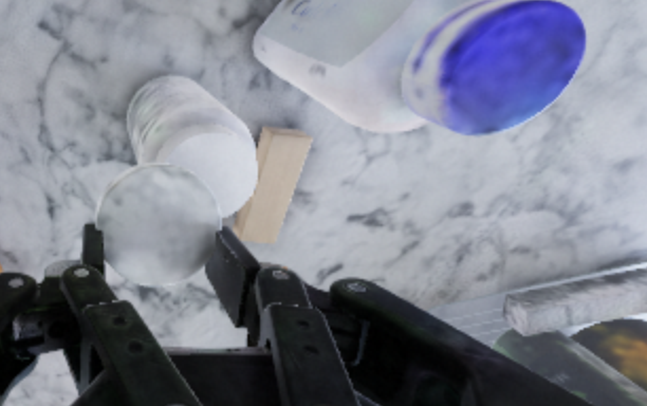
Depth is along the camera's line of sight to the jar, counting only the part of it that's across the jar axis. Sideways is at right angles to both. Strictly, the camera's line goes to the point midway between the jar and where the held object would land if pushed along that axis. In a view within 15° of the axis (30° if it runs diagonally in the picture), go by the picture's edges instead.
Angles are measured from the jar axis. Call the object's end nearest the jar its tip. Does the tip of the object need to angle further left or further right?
Further right

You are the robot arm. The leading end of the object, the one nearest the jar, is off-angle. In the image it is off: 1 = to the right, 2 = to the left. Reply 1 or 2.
2

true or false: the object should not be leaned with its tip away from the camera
true

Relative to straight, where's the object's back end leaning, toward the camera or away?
It's leaning toward the camera.

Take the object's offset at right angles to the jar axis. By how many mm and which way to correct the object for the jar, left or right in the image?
26.7 mm right

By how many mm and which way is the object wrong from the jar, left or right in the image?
26.7 mm left

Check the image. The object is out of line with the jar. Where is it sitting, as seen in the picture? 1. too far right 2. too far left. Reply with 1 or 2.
2
